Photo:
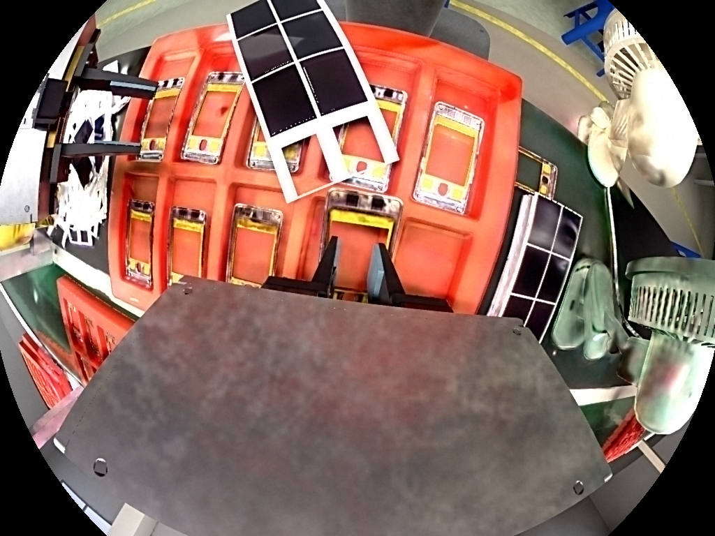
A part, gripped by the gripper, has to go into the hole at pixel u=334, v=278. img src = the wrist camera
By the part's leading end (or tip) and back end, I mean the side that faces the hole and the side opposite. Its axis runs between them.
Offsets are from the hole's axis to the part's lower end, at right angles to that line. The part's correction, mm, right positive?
-17.0 mm
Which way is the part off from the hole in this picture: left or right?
right
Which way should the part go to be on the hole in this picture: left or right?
left
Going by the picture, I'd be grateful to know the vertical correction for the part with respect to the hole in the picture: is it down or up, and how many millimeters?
Down, 21.8 mm
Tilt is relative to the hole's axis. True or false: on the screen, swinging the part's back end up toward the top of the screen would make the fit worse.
False
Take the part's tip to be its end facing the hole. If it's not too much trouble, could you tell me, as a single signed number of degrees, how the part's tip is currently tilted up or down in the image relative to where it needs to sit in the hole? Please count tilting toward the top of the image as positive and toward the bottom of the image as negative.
+11°
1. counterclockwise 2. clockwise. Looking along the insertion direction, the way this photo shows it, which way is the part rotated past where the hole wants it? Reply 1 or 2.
1
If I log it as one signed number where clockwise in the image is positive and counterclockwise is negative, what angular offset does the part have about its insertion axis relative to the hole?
-3°
